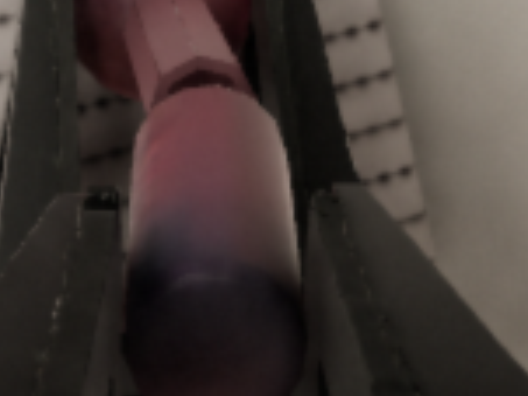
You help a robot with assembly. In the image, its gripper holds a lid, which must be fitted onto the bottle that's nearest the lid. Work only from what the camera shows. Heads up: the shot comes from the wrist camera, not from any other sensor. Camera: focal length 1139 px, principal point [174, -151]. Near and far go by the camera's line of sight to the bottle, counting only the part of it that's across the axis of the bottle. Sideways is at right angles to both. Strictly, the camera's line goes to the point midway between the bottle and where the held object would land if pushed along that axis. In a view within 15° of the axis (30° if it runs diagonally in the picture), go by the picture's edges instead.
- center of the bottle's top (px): [203, 110]
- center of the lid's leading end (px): [208, 156]
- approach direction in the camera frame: [-0.14, -0.15, 0.98]
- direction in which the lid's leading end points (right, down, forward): [0.01, -0.19, 0.98]
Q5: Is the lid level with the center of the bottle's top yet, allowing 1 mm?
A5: no
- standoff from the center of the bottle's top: 6.3 mm
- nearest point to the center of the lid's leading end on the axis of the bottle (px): [213, 132]
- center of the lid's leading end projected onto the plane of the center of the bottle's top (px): [199, 132]
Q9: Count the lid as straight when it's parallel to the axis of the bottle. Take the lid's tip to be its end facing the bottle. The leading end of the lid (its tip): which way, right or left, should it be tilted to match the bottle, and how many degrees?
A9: Left, 9.0°
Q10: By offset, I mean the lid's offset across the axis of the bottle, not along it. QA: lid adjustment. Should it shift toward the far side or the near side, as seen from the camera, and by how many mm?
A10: Near side, 2.2 mm
